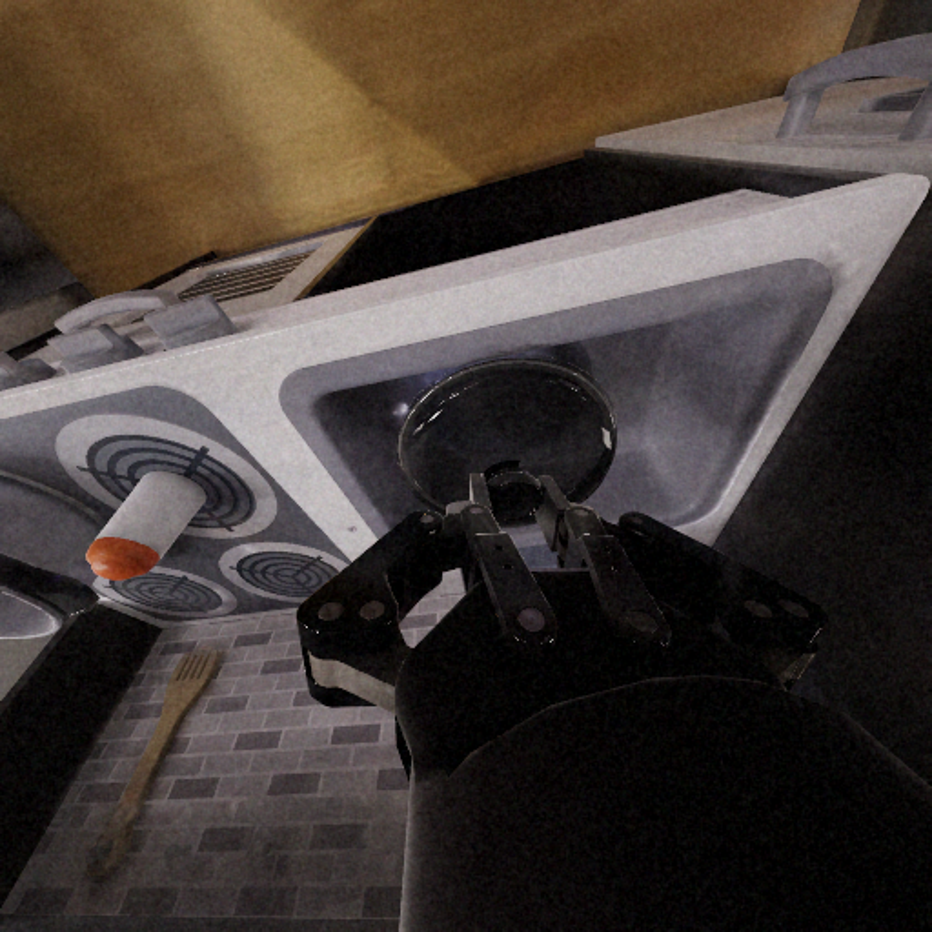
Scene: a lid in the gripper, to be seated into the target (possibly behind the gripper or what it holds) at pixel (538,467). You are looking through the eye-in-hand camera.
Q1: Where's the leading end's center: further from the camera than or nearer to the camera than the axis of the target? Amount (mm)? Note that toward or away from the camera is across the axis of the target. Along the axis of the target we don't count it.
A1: Nearer, 27.4 mm
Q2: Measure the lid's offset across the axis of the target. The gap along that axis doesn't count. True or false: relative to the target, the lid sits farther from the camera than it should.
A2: False
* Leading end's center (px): (504, 453)
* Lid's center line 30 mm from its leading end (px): (511, 494)
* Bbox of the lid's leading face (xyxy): [396, 352, 615, 515]
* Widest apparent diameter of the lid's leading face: 220 px
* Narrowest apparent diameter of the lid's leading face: 161 px
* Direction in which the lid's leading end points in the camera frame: [-0.03, -0.71, 0.70]
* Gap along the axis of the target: 9.0 mm
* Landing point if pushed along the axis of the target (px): (503, 442)
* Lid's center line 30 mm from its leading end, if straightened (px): (511, 494)
